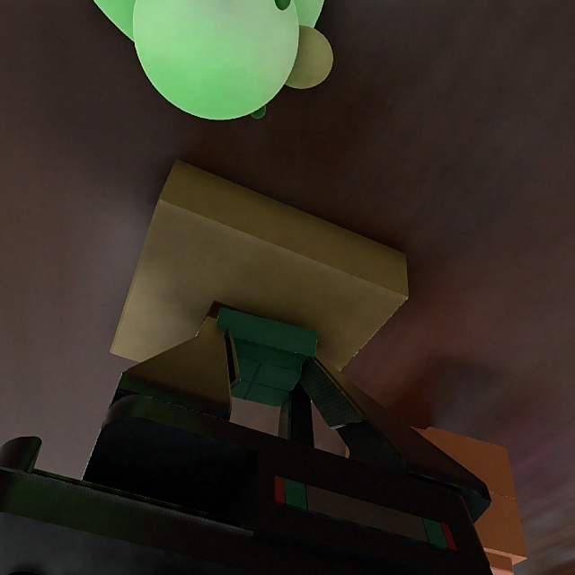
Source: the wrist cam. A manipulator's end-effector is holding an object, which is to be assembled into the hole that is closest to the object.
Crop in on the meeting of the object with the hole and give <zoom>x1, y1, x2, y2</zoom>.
<zoom>90, 160, 370, 440</zoom>
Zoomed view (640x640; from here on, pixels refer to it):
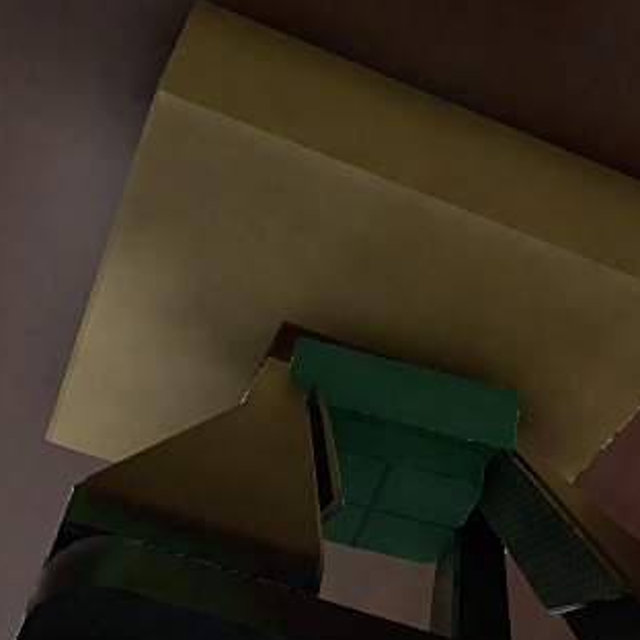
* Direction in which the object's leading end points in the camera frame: [0.13, -0.77, 0.63]

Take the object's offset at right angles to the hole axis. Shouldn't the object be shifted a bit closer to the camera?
No

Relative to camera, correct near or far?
Far
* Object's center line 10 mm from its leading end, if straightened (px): (375, 479)
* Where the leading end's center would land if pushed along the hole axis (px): (387, 412)
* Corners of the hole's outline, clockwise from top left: (282, 319), (524, 406), (427, 528), (212, 457)

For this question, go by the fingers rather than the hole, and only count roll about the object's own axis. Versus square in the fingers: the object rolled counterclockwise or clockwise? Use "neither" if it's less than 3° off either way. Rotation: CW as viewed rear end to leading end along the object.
Counterclockwise
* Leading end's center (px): (386, 423)
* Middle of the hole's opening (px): (361, 433)

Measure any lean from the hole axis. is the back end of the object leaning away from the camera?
yes

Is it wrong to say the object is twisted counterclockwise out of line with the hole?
No

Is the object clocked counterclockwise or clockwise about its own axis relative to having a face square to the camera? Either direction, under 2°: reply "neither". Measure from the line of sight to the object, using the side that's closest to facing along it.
Clockwise
